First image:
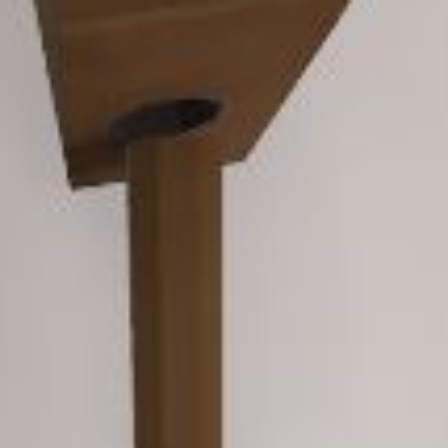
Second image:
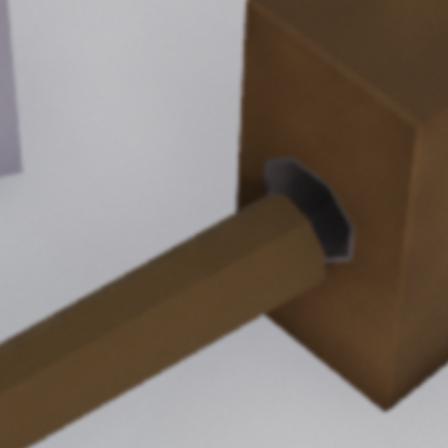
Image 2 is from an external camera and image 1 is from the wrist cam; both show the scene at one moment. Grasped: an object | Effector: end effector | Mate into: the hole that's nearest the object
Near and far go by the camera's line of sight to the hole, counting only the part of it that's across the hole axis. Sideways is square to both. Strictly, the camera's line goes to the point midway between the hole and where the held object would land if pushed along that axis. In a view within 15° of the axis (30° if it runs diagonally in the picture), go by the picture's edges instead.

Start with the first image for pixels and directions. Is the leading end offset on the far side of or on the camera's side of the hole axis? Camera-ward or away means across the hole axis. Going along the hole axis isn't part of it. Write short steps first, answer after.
The first image: leading end at (173, 148), hole at (165, 120)
The second image: leading end at (296, 237), hole at (308, 210)
Let g be the gap along the axis, d the offset away from the first image's camera, and s the offset to the right in the first image
s ≈ 0.3 mm
In the first image it looks 2.3 mm out along the axis: 0.96 g + 0.27 d = 2.3
In the second image it looks 1.2 mm across the axis (down is positive): 0.6 d + 0.8 s = 1.2
Solving: g = 1.9 mm, d = 1.6 mm
Answer: far side

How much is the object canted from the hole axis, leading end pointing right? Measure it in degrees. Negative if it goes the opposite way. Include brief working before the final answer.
Leading end at (173, 148)
10 mm back along its center line: (175, 264)
If it were straight, that would be at (192, 262)
The difference has a component of 17.4 px left
At about 10.72 px/mm, that's 17.4 / 10.72 = 1.6 mm
Its tail end leans asin(1.6 / 10) = 9° that way, so its leading end points right
Answer: 9

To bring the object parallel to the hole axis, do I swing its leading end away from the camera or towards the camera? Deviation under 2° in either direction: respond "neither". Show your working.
If it were straight, the object would be seen about 76° from end-on
It's seen about 76° from end-on
Its tail end leans 76 - 76 = 0°
Answer: neither
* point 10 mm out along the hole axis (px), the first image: (185, 238)
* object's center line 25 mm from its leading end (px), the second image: (62, 368)
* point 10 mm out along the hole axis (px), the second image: (228, 271)
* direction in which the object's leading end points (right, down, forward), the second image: [0.85, -0.45, 0.26]
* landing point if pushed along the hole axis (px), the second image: (311, 225)
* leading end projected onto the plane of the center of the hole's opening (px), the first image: (169, 125)

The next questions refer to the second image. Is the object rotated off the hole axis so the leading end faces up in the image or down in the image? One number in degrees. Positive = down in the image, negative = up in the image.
7
